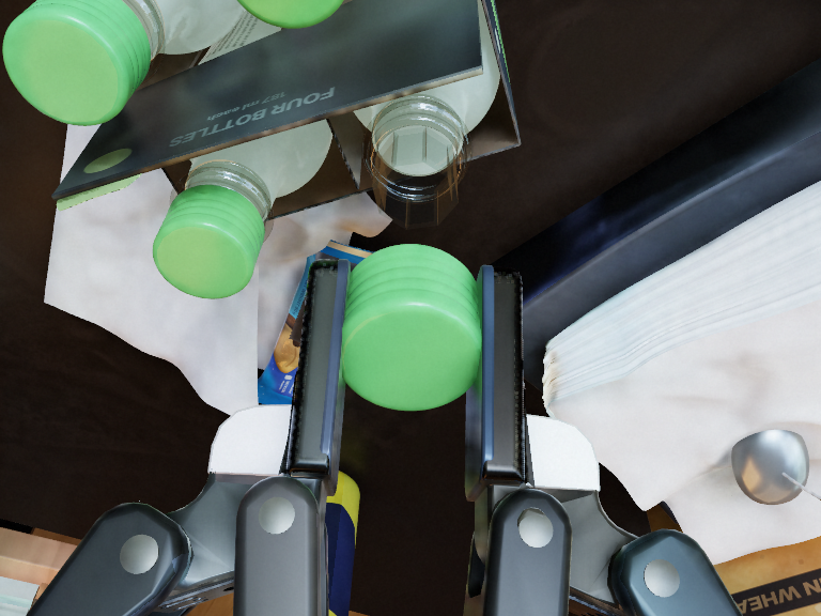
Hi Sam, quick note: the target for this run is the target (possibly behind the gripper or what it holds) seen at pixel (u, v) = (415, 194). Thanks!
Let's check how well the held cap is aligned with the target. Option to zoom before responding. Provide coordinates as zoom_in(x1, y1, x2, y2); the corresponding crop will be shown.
zoom_in(220, 50, 610, 440)
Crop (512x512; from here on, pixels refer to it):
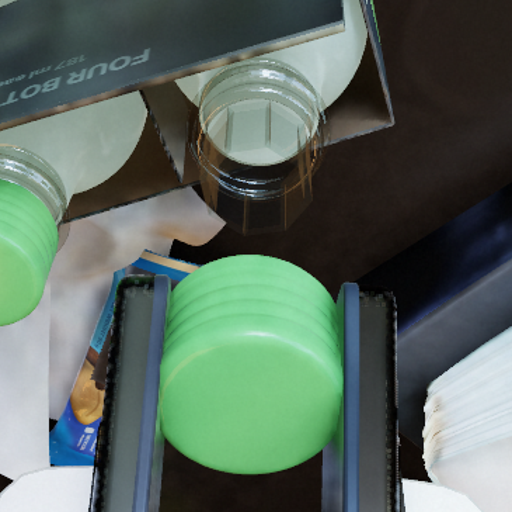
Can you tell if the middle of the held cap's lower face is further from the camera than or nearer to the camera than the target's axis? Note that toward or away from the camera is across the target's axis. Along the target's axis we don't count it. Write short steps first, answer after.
Leading end at (250, 326), target at (256, 190)
Gap along the axis ≈ 42.2 mm
Pushed straight on, it lands at (257, 167)
Its miss has a component of 22.2 px nearer to the camera
Scale that way ≈ 4.87 px/mm
Offset = 22.2 / 4.87 = 4.6 mm
Final answer: Nearer
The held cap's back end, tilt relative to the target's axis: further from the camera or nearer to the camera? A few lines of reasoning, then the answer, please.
If it were straight, the held cap would be seen about 41° from end-on
It's seen about 38° from end-on
Its back end leans 41 - 38 = 3° nearer to the camera, so its leading end points further from the camera
Final answer: Nearer
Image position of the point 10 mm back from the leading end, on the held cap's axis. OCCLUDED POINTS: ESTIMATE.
(249, 372)
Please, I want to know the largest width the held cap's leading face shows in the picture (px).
180
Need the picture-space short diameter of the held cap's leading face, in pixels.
143
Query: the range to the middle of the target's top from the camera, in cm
17.2 cm
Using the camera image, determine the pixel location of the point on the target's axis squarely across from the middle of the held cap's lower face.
(248, 350)
